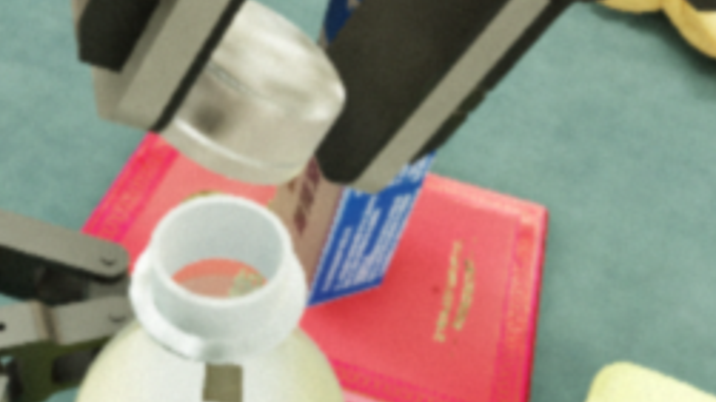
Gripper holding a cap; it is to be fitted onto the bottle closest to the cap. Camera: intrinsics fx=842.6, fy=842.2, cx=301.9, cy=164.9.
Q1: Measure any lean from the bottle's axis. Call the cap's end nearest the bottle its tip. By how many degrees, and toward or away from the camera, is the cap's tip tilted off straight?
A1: 9.2 degrees, toward the camera.
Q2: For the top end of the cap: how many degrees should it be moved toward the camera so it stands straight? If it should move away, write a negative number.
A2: +9.2°
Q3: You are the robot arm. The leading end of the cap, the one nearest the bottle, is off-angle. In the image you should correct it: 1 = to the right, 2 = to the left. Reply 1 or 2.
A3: 1
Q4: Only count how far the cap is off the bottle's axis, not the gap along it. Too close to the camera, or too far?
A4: Too close.
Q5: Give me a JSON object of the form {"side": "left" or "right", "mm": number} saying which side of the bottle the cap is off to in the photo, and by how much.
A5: {"side": "left", "mm": 2}
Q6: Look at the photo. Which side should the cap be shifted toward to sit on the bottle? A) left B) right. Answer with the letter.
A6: B
